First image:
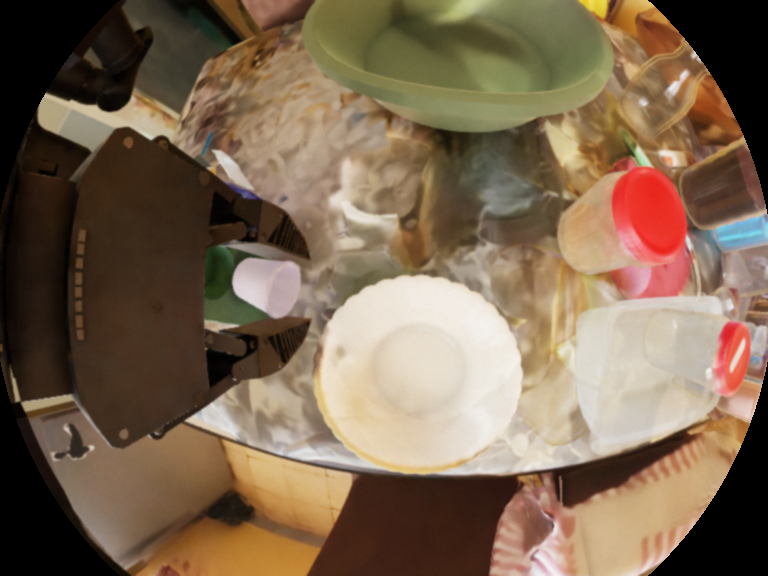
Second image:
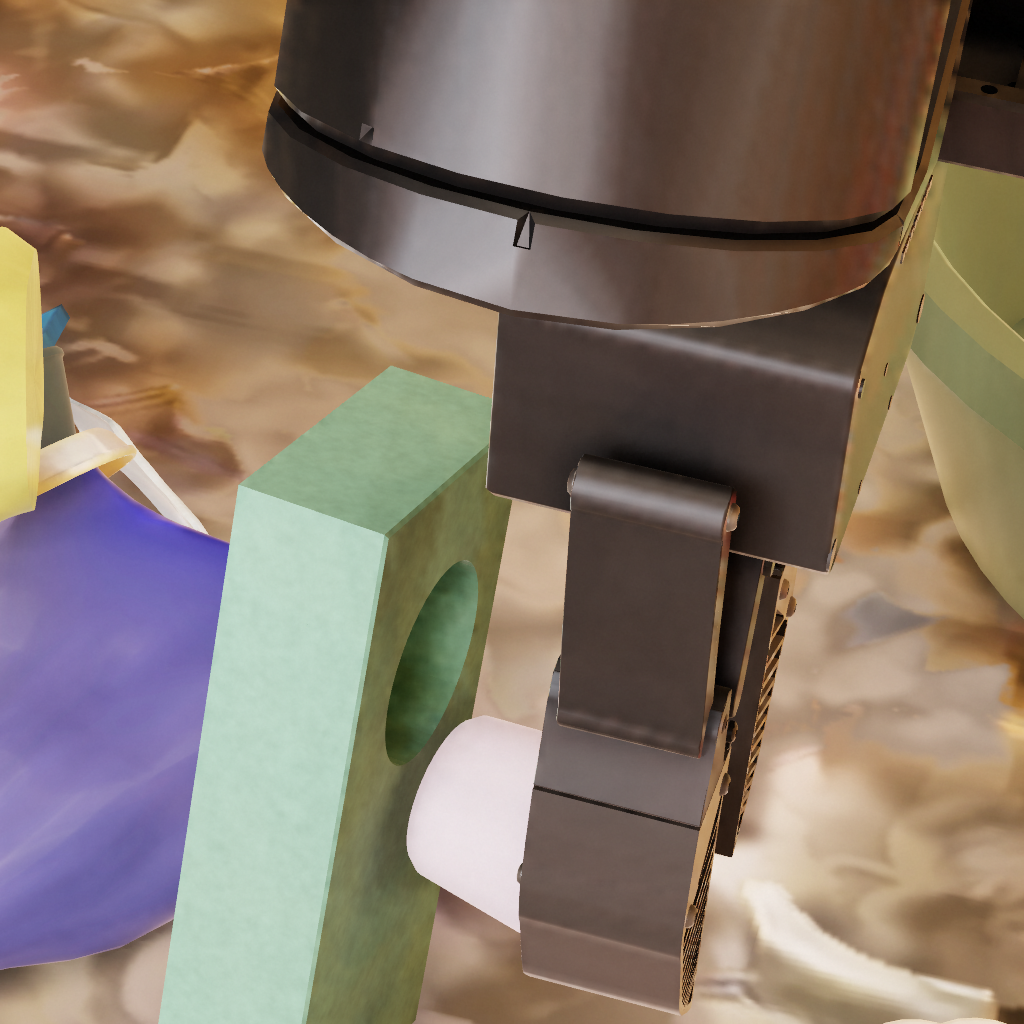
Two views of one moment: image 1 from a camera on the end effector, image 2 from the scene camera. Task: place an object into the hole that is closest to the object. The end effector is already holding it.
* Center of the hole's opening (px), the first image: (216, 272)
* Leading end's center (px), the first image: (245, 277)
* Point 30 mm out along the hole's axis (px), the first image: (247, 279)
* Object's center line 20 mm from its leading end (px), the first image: (265, 284)
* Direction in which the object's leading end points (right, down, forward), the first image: [-0.95, -0.26, 0.19]
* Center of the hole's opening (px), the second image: (432, 663)
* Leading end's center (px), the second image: (445, 791)
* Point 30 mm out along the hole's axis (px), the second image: (591, 719)
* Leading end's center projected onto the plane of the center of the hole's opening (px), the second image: (418, 781)
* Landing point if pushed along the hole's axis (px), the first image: (240, 276)
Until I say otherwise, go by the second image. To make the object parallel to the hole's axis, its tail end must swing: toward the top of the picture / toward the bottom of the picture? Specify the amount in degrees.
3° up
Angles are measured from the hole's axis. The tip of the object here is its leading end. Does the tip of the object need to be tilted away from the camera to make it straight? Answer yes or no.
no
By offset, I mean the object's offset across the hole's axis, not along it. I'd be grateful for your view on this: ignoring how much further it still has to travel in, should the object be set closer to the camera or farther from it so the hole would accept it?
closer
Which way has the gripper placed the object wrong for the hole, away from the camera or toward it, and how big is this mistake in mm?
Away from the camera, 16.5 mm.
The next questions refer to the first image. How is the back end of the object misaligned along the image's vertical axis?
Tilted down
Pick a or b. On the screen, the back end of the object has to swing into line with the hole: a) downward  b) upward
b
